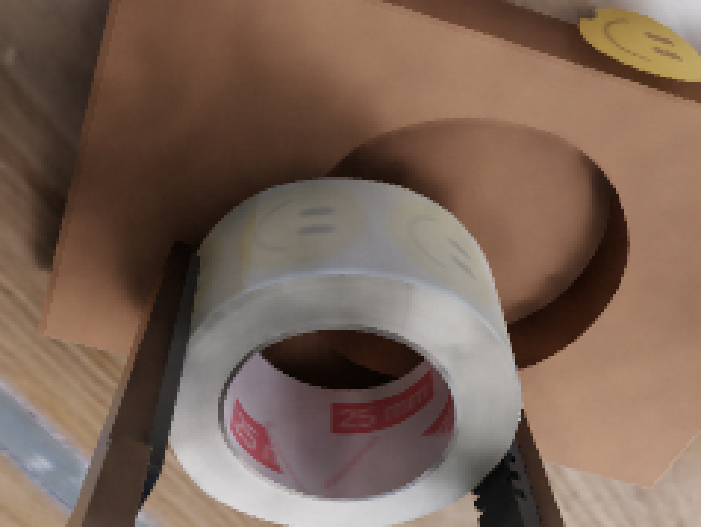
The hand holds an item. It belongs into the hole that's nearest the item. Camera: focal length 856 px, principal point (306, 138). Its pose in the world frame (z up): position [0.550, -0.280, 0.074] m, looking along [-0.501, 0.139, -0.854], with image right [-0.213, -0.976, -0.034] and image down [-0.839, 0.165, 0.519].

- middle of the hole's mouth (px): (453, 263)
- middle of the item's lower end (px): (336, 306)
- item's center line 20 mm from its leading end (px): (335, 376)
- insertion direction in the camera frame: [0.03, -0.52, 0.85]
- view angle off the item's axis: 41°
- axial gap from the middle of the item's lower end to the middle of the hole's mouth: 2.2 mm
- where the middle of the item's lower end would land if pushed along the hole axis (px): (336, 299)
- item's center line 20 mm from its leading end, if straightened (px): (336, 377)
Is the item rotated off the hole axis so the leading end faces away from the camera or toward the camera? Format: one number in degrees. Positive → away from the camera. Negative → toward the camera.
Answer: 1
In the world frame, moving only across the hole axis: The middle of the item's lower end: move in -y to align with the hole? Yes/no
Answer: yes
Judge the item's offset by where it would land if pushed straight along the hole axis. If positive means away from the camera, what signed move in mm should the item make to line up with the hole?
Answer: -7.9 mm
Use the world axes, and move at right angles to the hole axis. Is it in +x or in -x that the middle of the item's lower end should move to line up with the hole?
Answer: +x
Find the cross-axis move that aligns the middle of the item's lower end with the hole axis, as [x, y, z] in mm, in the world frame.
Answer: [5.4, -25.9, 0.0]
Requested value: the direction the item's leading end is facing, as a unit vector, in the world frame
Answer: [-0.02, 0.00, -1.00]
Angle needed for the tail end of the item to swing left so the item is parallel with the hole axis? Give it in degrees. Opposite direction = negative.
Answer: 0
